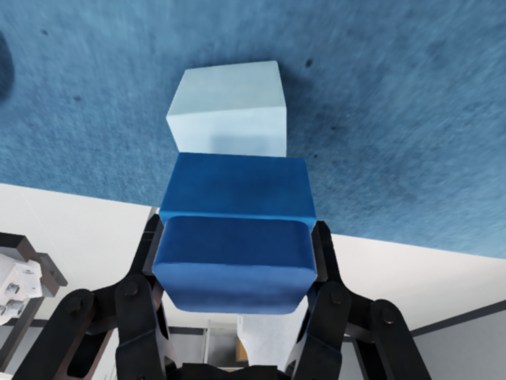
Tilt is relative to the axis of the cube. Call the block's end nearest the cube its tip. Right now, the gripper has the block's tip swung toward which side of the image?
Right

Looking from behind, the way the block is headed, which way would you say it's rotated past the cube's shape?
Clockwise.

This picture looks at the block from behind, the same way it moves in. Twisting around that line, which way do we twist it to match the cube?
Counterclockwise.

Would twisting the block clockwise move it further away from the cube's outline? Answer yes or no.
Yes

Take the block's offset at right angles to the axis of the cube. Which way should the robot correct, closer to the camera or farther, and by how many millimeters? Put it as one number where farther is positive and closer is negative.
-3 mm

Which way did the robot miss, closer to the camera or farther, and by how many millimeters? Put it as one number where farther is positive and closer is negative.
+3 mm

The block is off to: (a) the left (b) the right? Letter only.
b

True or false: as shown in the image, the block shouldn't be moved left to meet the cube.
False

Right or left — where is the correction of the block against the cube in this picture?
Left
